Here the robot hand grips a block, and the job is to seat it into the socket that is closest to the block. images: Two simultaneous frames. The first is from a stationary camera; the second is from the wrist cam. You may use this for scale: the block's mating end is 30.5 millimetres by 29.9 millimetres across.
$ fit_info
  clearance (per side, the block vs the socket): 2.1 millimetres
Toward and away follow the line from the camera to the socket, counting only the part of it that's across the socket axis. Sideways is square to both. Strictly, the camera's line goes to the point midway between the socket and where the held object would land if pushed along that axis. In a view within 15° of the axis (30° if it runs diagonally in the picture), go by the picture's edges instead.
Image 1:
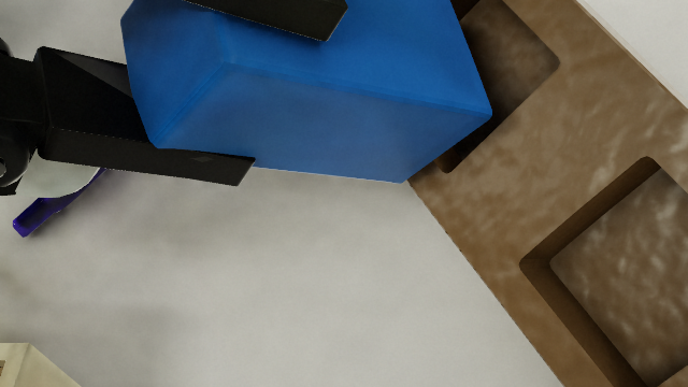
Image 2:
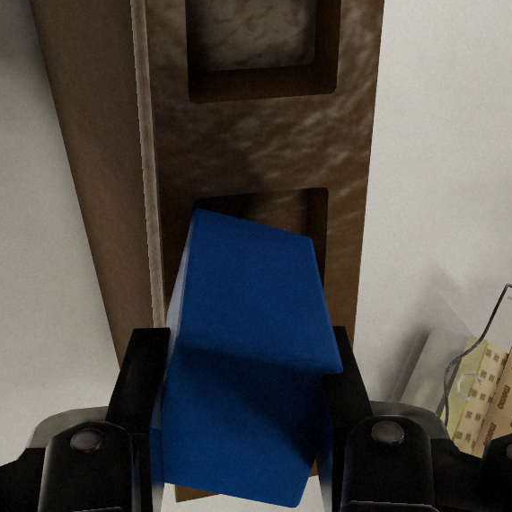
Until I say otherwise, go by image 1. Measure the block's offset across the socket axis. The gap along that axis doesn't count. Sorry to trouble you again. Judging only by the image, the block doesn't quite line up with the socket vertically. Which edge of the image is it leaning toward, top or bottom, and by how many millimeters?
Bottom, 7.4 mm
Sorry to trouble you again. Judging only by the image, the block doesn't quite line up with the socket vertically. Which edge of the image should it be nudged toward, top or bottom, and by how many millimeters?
Top, 7.4 mm
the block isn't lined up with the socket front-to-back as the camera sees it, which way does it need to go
forward, toward the camera
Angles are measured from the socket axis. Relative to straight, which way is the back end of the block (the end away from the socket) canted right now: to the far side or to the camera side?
Far side
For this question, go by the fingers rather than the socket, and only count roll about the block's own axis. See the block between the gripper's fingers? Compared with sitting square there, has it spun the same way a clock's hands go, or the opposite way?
It has spun the same way as a clock's hands, by 15°.
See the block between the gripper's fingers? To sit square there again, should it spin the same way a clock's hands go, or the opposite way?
It should spin the opposite way to a clock's hands, by 15°.
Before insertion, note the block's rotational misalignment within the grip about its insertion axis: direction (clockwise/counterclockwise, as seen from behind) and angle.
Clockwise, 15°
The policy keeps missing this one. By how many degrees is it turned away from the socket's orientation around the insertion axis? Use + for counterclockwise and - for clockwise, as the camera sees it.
-16°
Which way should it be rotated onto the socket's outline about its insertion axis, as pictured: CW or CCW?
CCW
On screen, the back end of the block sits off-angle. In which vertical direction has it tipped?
Down
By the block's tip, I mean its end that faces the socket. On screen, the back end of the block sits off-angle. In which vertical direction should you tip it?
Up
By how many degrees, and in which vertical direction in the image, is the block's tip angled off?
6° up
